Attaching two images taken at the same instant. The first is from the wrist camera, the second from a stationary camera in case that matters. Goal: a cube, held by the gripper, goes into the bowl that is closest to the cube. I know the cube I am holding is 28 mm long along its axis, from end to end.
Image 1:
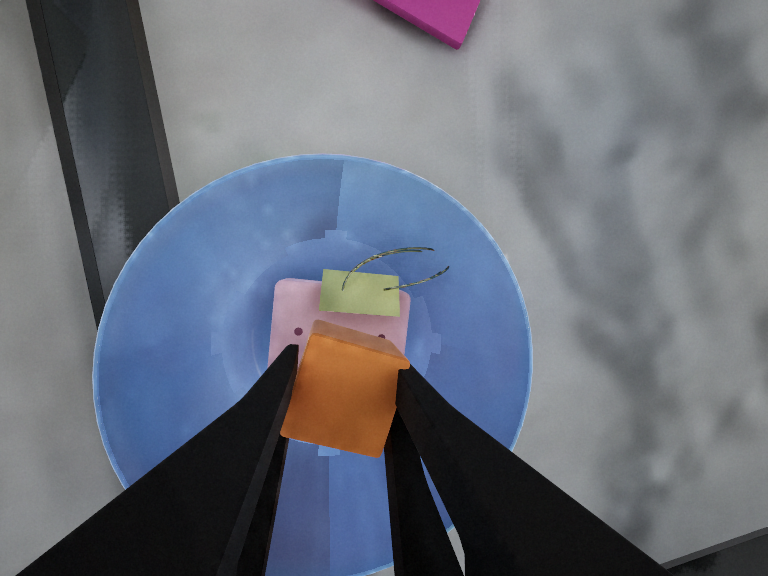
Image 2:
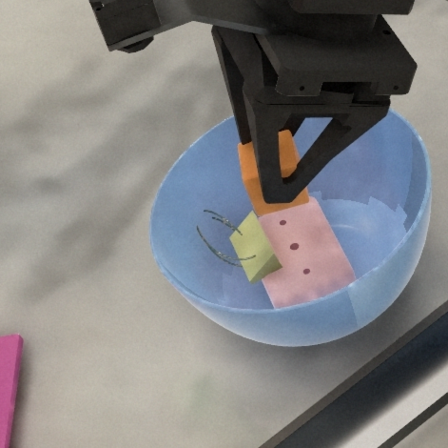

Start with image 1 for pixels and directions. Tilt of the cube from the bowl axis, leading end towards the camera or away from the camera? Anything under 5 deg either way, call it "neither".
neither
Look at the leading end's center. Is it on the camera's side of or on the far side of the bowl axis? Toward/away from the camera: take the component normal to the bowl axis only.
Camera's side
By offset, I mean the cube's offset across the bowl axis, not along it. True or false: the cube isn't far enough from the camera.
True
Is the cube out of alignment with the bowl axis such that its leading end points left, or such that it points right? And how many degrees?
1 deg right
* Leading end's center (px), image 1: [341, 368]
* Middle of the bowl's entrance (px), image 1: [337, 372]
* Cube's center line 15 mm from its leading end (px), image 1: [344, 382]
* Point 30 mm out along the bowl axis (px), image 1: [342, 405]
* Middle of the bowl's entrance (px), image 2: [286, 194]
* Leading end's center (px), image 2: [280, 191]
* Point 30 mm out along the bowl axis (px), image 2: [269, 153]
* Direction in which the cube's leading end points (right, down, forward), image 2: [0.25, 0.67, 0.69]
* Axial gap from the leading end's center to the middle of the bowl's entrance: 2 mm
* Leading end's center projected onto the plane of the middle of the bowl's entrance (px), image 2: [281, 194]
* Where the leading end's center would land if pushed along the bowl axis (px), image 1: [341, 366]
